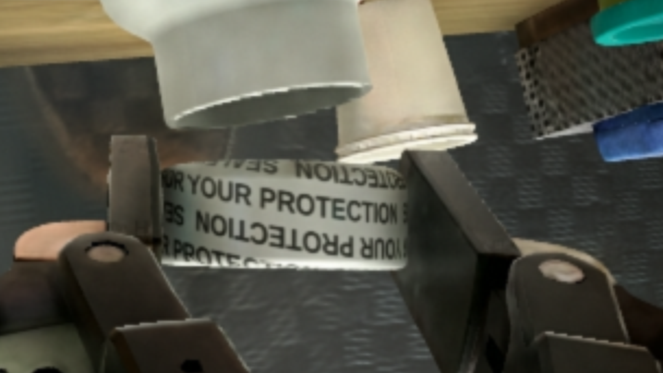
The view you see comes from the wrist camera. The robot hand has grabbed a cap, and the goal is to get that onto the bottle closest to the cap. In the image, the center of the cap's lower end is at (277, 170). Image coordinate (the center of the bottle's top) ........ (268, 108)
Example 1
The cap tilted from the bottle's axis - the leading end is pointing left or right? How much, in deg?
Right, 10°

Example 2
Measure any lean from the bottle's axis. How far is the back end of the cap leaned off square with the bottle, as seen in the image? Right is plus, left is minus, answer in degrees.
-10°

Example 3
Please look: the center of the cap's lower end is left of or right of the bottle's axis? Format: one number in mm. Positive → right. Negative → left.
-0.2

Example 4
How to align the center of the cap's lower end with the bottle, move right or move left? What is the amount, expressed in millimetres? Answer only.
Right, 0.2 mm

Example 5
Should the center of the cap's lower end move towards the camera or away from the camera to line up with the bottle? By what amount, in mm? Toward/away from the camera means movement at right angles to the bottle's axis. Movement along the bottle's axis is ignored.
Can't tell exactly from this view: somewhere between 14.0 mm towards and 4.0 mm towards. I'd look again from closer, or from another side.

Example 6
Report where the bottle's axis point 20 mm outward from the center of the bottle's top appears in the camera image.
(290, 236)

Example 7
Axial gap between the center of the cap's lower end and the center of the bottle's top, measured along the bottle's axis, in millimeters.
9.1 mm

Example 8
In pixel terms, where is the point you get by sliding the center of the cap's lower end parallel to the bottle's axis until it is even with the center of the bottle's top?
(268, 114)
